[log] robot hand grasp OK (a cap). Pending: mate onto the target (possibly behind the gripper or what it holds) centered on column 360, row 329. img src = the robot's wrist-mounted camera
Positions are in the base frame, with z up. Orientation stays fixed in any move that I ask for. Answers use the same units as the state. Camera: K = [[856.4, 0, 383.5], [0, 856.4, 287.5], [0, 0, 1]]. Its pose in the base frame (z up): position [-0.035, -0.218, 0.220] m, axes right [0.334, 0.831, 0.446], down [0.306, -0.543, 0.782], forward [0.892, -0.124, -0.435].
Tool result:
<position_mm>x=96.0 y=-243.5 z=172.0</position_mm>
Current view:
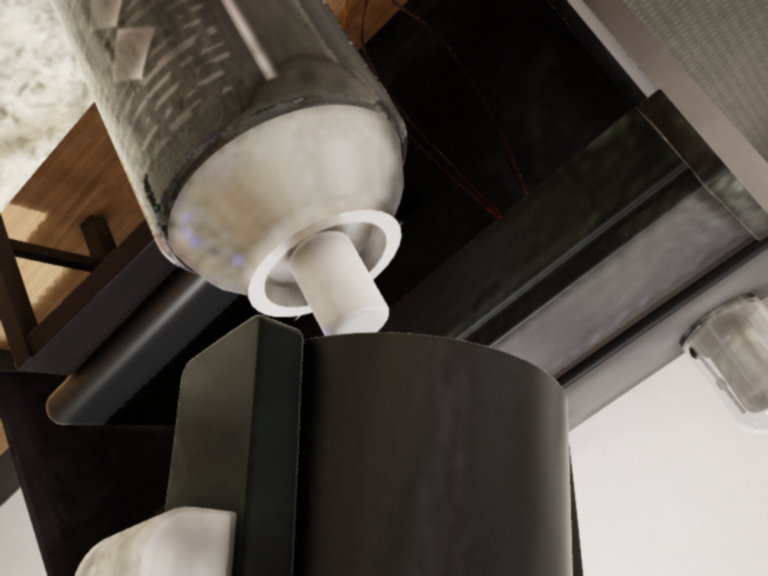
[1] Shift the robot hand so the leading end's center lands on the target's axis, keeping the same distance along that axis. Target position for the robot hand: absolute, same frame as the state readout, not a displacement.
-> x=99.4 y=-244.7 z=172.0
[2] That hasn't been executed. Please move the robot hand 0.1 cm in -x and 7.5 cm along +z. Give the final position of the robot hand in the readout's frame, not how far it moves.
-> x=95.0 y=-243.5 z=247.0
